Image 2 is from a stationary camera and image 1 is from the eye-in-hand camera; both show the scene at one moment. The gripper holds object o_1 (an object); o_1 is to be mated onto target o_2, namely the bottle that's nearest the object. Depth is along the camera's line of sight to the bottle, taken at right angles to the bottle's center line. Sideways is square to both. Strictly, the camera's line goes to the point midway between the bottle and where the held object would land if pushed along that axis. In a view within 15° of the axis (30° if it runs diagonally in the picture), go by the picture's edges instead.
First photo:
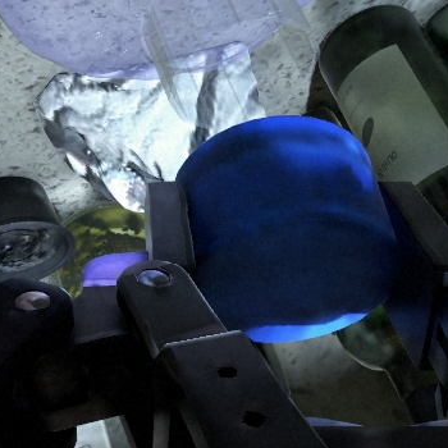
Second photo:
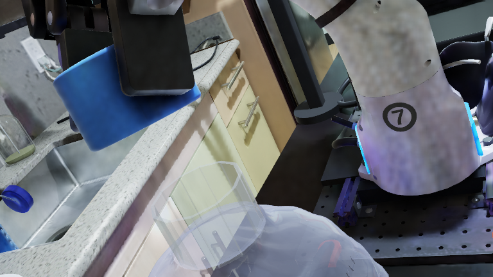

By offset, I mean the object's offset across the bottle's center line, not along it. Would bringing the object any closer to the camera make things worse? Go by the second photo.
No

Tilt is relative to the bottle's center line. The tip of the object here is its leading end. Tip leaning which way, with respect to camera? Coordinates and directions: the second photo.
Toward the camera.

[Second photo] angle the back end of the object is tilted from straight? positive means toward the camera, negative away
-14°

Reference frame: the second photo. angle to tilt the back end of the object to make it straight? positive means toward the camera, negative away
+14°

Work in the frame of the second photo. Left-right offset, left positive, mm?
3.5 mm

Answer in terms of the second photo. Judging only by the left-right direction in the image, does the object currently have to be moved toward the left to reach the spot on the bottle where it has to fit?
No

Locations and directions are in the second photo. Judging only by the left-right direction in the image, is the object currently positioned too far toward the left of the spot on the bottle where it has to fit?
Yes
